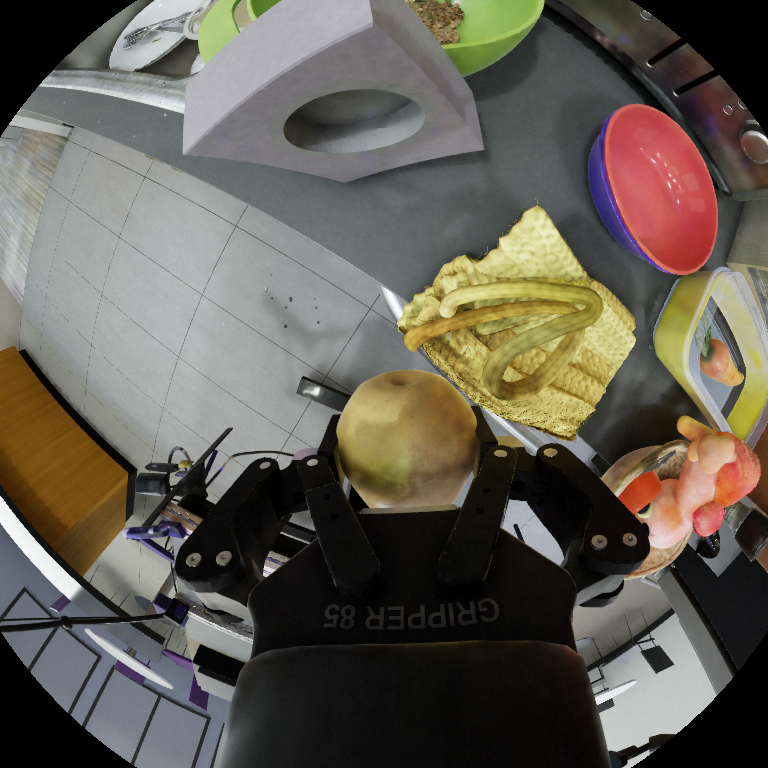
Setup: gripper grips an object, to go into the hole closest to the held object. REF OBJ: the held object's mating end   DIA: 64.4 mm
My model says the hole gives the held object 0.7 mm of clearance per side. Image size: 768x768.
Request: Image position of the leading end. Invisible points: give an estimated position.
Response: (400, 378)

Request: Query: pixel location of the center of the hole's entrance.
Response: (354, 126)

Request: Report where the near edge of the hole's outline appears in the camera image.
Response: (347, 90)

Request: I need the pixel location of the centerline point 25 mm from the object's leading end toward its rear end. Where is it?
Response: (405, 428)

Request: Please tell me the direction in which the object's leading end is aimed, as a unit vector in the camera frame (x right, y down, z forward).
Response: [-0.11, -0.93, -0.35]

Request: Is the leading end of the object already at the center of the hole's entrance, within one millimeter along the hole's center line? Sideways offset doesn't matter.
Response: No

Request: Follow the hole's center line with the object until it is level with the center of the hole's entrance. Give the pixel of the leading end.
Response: (369, 111)

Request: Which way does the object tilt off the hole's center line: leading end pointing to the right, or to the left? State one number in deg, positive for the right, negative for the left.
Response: 0

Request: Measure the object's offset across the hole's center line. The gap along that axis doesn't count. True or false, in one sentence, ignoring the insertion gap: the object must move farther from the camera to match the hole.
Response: True, it must move farther from the camera.

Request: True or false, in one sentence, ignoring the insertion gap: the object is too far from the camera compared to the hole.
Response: False, it is not too far from the camera.

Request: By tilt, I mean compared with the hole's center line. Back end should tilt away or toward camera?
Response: toward

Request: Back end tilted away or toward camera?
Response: away

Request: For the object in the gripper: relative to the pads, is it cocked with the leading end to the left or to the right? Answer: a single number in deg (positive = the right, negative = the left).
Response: -2

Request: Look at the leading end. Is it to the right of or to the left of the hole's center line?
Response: Right

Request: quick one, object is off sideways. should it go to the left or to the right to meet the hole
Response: to the left
